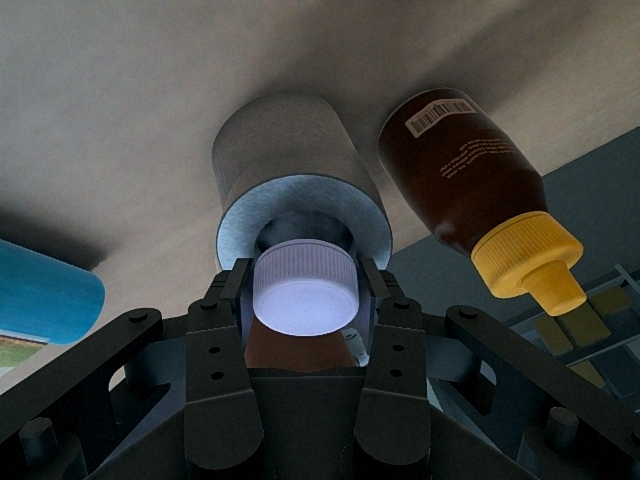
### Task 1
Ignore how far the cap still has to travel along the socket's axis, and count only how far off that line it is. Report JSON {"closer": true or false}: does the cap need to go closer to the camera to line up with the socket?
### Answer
{"closer": true}
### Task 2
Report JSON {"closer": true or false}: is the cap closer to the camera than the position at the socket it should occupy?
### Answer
{"closer": false}
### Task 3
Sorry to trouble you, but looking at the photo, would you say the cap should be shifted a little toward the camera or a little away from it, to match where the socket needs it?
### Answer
toward
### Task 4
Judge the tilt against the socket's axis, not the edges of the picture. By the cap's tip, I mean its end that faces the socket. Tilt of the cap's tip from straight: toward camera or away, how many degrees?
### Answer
Toward, 11°
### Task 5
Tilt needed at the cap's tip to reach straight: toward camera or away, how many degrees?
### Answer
Away, 11°
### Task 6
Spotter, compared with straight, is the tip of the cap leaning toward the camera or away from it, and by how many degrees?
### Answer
Toward the camera, 11°
